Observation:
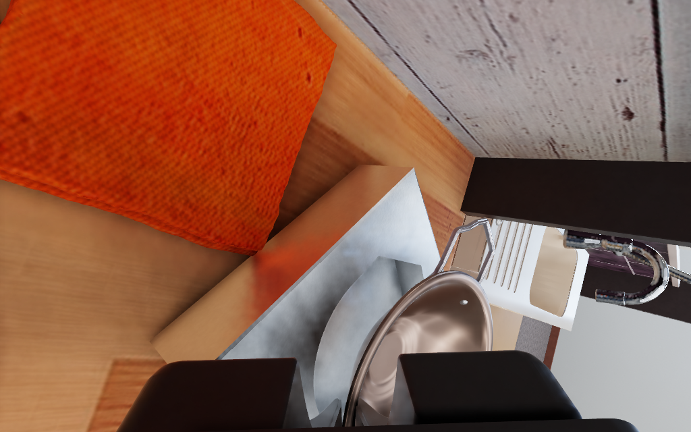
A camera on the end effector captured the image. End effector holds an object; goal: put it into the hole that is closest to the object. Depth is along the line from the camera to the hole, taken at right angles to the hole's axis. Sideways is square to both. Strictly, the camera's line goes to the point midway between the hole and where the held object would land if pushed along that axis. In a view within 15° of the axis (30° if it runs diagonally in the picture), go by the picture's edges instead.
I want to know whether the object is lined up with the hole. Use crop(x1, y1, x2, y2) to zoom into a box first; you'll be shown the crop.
crop(210, 92, 550, 432)
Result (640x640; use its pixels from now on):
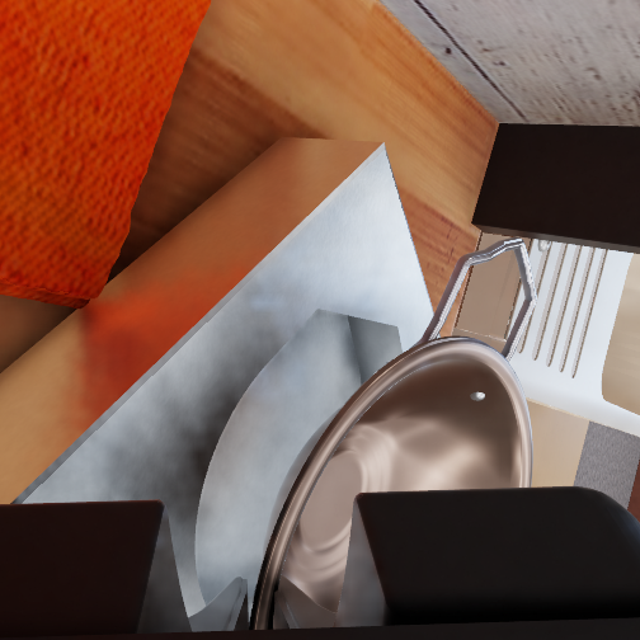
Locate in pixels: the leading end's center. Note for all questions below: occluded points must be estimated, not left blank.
(329, 499)
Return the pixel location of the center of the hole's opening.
(319, 476)
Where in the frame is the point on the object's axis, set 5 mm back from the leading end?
(343, 507)
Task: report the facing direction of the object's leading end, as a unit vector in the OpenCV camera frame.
[-0.64, -0.12, 0.75]
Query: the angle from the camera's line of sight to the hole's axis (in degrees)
56
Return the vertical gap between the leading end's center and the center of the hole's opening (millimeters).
3
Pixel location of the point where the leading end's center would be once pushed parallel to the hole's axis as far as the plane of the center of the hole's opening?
(319, 494)
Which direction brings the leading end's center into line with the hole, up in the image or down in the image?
up
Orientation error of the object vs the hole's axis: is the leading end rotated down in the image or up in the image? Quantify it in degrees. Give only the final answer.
1° up
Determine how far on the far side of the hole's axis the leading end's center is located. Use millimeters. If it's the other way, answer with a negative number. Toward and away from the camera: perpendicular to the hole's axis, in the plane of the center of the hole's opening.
4
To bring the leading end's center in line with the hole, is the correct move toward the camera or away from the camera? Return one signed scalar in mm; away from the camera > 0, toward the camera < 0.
-4
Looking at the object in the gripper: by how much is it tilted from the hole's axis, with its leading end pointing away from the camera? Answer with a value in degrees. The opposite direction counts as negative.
4
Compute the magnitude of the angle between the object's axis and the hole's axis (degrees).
4
